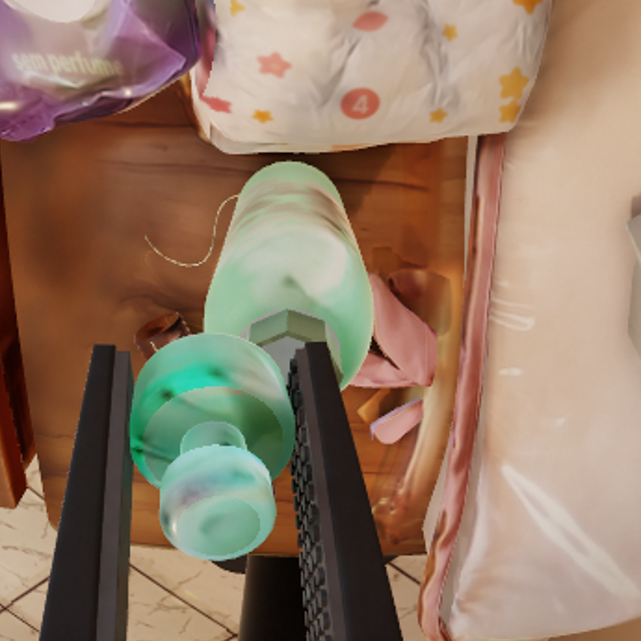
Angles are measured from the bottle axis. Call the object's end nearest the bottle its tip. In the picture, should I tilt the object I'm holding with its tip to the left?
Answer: No
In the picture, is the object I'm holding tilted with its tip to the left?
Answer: Yes
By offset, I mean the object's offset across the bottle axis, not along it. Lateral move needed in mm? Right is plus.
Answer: 18.0 mm
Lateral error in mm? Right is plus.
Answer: -18.0 mm
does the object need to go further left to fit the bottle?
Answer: no
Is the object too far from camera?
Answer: No
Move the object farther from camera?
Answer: Yes
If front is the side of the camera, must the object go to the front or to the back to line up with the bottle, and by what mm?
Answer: To the back, 7.3 mm.
